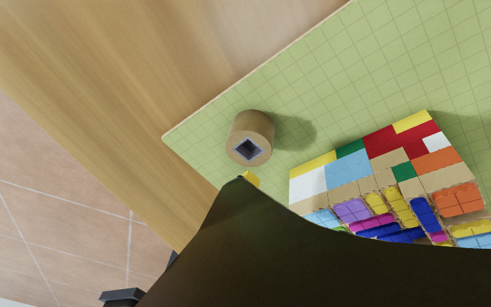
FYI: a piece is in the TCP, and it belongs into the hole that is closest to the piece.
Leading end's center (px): (248, 178)
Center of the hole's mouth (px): (248, 150)
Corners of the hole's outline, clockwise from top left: (234, 149), (247, 138), (262, 151), (248, 160)
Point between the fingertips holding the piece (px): (253, 185)
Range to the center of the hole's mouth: 13.5 cm
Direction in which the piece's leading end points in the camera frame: [0.16, -0.65, 0.74]
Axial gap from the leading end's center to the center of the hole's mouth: 17.5 mm
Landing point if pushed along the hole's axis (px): (253, 154)
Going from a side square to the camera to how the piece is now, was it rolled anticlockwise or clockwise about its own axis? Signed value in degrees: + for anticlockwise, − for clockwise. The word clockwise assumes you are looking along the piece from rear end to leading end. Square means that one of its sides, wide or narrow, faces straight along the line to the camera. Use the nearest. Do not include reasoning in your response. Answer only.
-34
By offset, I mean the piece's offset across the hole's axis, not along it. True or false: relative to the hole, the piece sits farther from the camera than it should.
True
